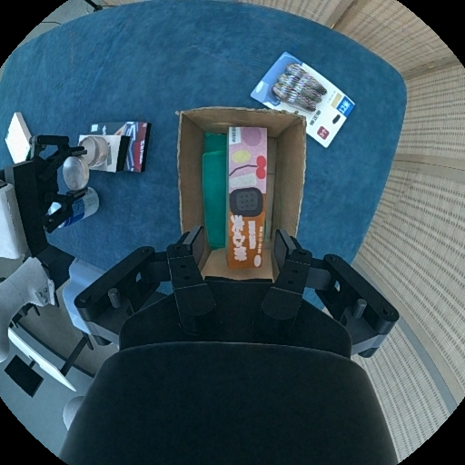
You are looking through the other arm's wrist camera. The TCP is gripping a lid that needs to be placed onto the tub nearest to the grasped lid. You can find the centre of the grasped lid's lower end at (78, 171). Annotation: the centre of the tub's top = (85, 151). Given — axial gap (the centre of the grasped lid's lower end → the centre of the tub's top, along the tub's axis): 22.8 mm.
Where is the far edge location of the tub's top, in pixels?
(75, 153)
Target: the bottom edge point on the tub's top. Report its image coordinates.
(85, 166)
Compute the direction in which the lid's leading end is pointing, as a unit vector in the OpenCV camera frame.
[0.08, -0.44, 0.89]
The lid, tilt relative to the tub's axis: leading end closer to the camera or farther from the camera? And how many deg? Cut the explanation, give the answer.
closer, 1 degree
